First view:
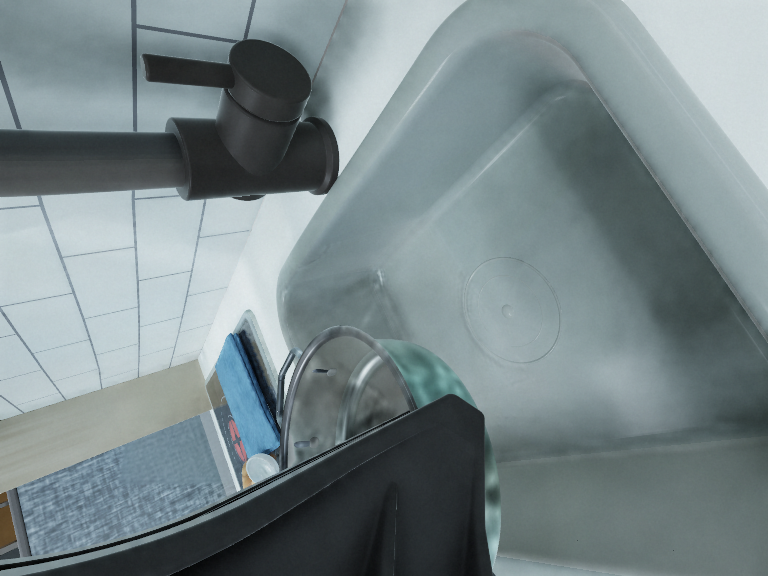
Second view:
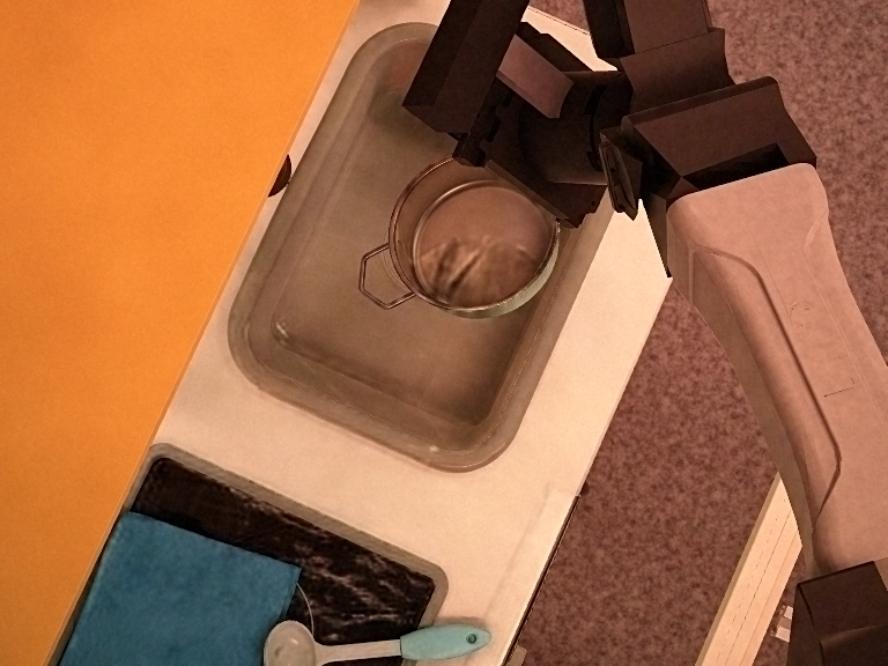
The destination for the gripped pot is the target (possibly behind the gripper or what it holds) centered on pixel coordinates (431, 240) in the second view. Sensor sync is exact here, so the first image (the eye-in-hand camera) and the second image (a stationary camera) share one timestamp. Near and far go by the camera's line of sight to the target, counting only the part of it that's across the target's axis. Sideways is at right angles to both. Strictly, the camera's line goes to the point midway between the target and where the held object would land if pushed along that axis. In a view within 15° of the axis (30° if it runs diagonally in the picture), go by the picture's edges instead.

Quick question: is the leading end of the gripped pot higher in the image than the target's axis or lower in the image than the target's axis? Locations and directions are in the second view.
Lower
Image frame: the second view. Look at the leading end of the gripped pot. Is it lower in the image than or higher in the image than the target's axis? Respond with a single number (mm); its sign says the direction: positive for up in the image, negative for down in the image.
-8.6
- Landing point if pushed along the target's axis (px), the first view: (450, 435)
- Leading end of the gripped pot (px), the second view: (484, 248)
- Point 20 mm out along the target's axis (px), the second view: (431, 235)
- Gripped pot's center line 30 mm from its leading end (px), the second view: (472, 229)
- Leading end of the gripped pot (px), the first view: (407, 464)
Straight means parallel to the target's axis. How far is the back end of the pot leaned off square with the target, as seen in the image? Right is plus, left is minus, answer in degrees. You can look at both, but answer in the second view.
-15°
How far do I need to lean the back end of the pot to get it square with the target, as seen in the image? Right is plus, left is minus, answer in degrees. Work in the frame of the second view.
15°
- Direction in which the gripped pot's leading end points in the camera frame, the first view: [0.82, 0.11, 0.57]
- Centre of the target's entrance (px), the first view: (409, 366)
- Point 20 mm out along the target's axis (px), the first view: (373, 383)
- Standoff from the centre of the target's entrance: 23.5 mm
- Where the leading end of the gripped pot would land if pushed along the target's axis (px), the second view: (482, 255)
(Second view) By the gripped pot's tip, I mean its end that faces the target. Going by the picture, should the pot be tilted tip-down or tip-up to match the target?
tip-up
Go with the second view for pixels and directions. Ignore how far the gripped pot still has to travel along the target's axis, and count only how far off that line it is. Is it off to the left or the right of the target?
right
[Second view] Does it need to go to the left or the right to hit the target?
left
